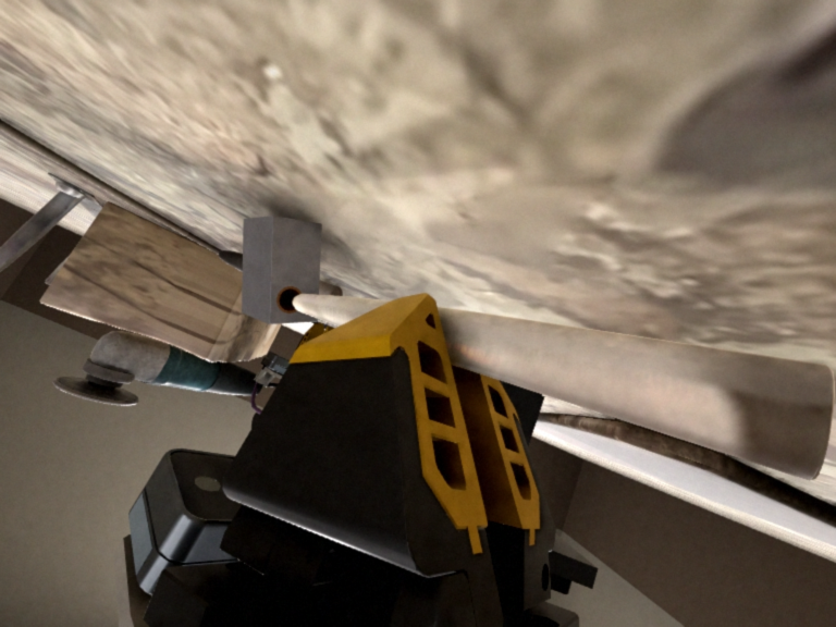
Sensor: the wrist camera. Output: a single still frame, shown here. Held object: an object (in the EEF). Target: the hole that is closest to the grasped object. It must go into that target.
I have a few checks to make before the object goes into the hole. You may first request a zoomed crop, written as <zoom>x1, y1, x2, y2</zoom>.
<zoom>240, 250, 350, 360</zoom>
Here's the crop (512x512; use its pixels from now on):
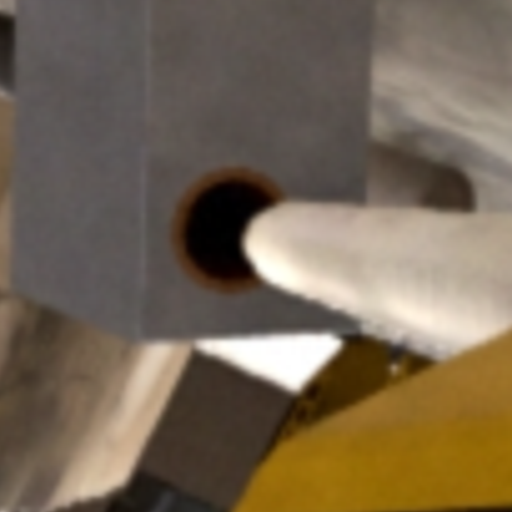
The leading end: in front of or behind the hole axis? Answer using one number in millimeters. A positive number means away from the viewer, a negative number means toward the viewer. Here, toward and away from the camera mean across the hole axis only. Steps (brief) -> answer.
Leading end at [269, 239], hole at [233, 230]
Gap along the axis ≈ 17.2 mm
Pushed straight in, it lands at [201, 220]
Its miss has a component of 33.8 px toward the viewer
Scale that way ≈ 8.21 px/mm
Offset = 33.8 / 8.21 = 4.1 mm
=> -4.1
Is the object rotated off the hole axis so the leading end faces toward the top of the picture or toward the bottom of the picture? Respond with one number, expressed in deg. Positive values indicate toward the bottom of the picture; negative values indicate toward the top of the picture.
1
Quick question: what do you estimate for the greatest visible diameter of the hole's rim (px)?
104 px
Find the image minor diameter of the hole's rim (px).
97 px
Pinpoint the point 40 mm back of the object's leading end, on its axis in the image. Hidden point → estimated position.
[479, 288]
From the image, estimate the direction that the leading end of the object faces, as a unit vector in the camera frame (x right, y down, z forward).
[-0.72, -0.13, 0.68]
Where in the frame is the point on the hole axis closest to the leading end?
[302, 249]
